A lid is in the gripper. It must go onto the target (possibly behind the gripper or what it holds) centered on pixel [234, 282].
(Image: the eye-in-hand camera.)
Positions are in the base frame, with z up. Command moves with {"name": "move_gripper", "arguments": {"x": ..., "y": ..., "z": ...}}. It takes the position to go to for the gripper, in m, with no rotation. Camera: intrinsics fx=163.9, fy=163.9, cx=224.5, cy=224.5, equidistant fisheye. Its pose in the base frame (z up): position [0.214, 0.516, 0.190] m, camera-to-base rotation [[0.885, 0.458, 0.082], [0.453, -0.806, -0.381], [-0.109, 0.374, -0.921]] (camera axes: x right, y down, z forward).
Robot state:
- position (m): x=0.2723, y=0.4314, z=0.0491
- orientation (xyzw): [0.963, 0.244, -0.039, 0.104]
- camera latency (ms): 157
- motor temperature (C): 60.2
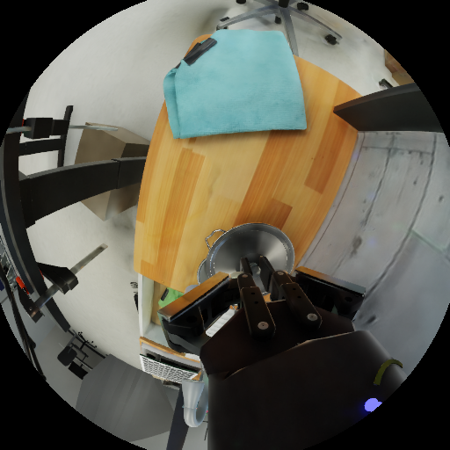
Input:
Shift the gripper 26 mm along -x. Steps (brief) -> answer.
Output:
Now at x=0.2723, y=0.4314, z=0.0491
Move by x=-0.0260, y=0.0000, z=0.0000
x: 0.2723 - 0.0260 = 0.2463
y: 0.4314 + 0.0000 = 0.4314
z: 0.0491 + 0.0000 = 0.0491
=> {"name": "move_gripper", "arguments": {"x": 0.2463, "y": 0.4314, "z": 0.0491}}
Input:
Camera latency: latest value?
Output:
157 ms
